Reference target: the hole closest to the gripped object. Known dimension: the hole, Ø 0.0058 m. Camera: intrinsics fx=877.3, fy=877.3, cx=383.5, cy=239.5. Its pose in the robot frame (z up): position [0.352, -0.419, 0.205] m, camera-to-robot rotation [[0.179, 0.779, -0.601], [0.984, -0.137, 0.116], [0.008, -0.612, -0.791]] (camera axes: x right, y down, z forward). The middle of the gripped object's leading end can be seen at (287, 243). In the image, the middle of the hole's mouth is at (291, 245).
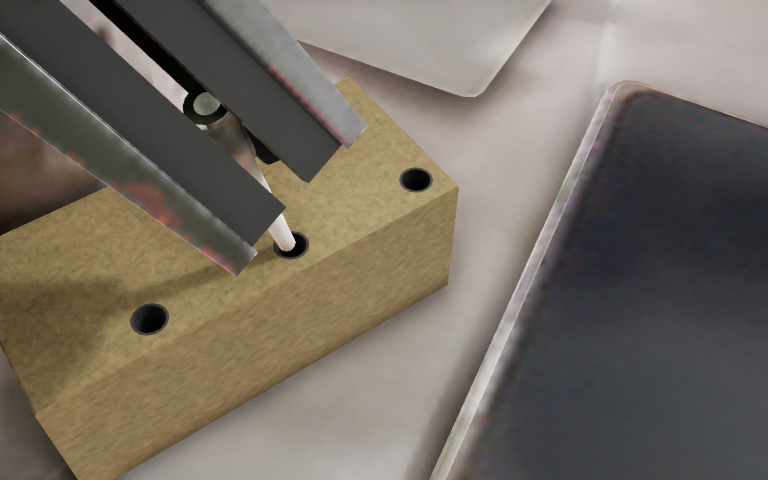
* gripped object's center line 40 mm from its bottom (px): (221, 134)
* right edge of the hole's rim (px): (306, 243)
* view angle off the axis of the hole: 38°
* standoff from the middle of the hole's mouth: 1.3 mm
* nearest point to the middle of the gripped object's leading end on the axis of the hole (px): (290, 241)
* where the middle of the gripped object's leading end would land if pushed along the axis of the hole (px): (287, 247)
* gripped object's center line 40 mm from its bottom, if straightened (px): (266, 86)

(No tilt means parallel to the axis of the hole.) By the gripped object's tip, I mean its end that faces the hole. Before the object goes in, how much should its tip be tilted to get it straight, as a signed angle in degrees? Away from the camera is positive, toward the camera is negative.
-11°

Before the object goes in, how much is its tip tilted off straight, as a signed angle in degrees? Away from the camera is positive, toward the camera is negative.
+11°

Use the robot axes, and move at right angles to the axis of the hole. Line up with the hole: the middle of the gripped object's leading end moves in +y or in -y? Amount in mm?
+y, 0.7 mm

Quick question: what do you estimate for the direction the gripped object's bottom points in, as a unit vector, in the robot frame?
[-0.19, 0.19, -0.96]

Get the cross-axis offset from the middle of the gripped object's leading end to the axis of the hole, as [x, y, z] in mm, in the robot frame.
[-0.5, 0.7, 0.0]

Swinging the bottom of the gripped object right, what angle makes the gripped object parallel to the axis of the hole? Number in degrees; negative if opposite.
-11

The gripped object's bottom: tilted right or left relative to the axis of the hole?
right
